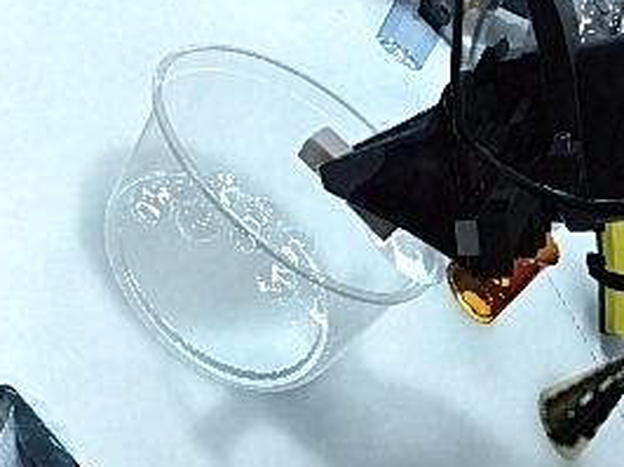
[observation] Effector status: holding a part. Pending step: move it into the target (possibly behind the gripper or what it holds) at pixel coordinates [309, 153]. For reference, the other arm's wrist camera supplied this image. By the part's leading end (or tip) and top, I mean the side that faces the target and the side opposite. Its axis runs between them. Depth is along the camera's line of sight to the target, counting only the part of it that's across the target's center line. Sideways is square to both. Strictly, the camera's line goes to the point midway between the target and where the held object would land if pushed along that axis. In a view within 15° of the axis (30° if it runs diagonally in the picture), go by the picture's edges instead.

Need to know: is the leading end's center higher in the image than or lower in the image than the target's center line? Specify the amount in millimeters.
lower, 23 mm
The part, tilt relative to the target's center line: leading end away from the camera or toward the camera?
away
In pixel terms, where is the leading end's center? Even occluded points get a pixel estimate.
(349, 190)
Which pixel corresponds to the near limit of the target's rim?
(250, 224)
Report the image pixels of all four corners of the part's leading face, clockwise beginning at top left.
(296, 155), (315, 142), (400, 225), (384, 243)
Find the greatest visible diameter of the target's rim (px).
332 px
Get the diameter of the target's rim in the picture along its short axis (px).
153 px
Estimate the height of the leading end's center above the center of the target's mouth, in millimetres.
3 mm
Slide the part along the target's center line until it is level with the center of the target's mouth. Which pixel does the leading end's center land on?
(345, 195)
